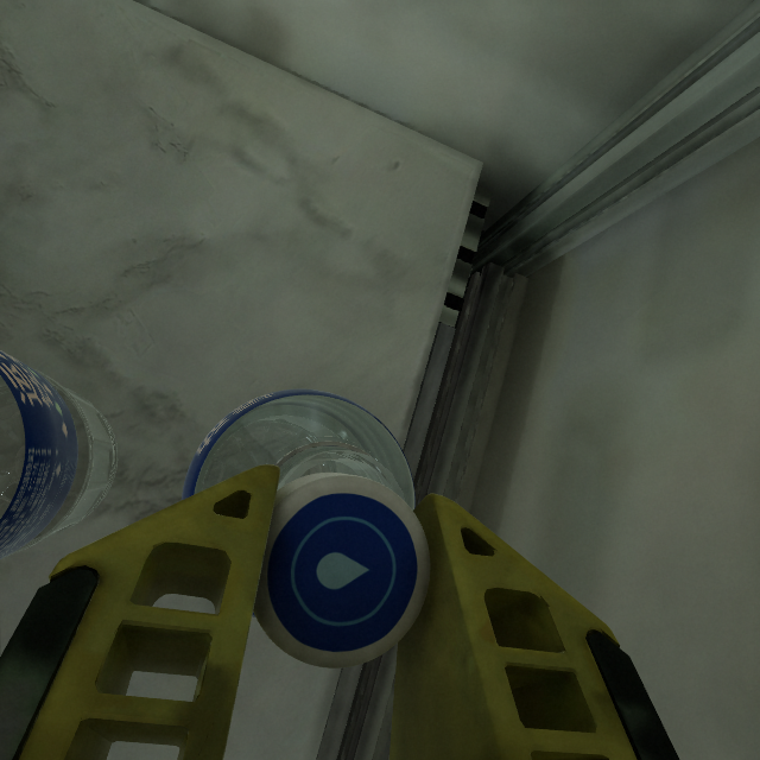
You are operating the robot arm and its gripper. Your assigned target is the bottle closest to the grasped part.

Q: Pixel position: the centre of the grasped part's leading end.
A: (327, 556)
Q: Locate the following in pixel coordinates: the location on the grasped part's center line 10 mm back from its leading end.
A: (338, 565)
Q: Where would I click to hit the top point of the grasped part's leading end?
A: (328, 472)
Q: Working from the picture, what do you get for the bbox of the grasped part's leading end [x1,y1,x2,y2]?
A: [241, 472, 406, 644]
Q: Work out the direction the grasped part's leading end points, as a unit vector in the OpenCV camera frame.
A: [-0.26, 0.14, 0.95]
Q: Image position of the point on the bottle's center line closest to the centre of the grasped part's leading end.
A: (344, 519)
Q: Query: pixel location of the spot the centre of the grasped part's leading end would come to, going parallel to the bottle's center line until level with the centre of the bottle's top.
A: (326, 555)
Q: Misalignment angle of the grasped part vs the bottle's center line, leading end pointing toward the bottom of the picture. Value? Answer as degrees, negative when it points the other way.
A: 0.2
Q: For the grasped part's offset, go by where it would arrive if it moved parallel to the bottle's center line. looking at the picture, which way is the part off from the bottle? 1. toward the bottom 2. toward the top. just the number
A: 1
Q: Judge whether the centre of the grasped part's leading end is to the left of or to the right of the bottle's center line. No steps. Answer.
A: left
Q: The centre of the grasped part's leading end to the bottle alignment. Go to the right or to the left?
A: right
